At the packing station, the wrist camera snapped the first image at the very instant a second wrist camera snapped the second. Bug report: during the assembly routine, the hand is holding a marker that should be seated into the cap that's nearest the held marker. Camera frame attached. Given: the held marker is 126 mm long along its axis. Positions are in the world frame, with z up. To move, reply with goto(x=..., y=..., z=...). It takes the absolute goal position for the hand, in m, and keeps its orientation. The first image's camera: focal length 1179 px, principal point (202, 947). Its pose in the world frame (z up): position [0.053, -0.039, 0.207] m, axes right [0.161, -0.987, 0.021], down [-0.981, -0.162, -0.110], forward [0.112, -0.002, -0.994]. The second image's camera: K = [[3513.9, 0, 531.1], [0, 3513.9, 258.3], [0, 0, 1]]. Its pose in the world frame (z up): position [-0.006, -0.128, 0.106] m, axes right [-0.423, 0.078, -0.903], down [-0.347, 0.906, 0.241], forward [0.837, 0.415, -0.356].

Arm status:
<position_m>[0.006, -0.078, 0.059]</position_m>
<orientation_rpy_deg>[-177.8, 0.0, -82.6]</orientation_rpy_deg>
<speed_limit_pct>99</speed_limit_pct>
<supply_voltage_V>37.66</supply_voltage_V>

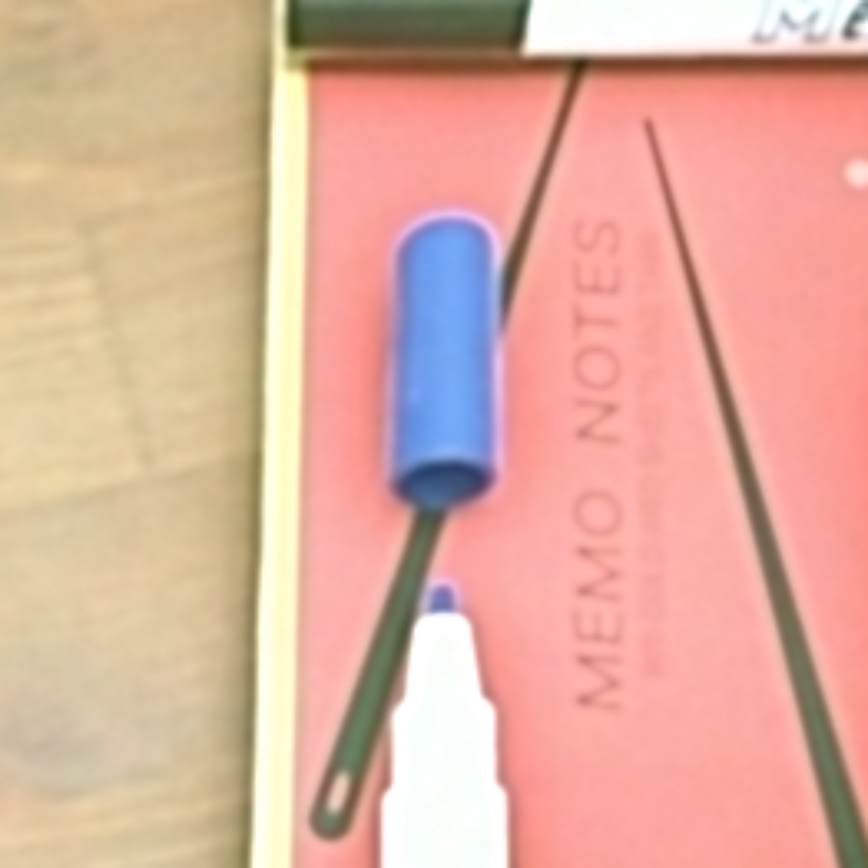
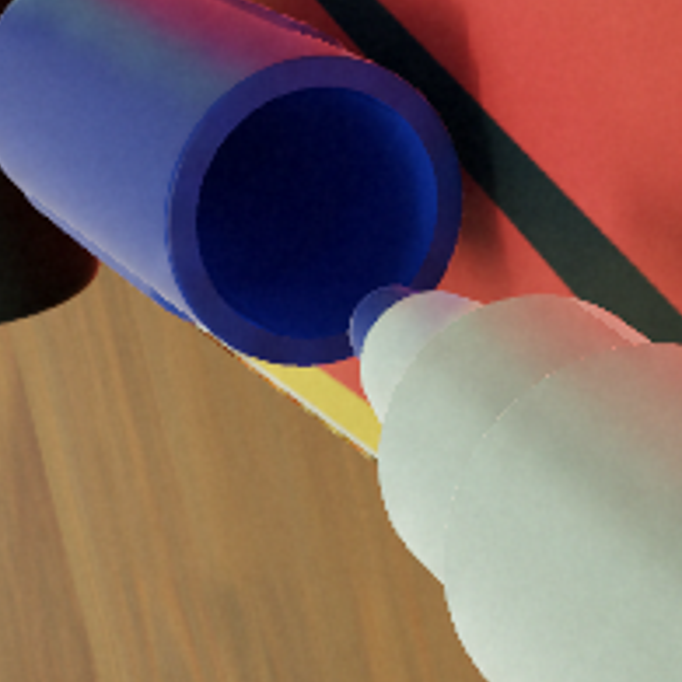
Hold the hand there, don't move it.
goto(x=0.006, y=-0.078, z=0.059)
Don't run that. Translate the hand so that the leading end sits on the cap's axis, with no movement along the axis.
goto(x=0.006, y=-0.079, z=0.056)
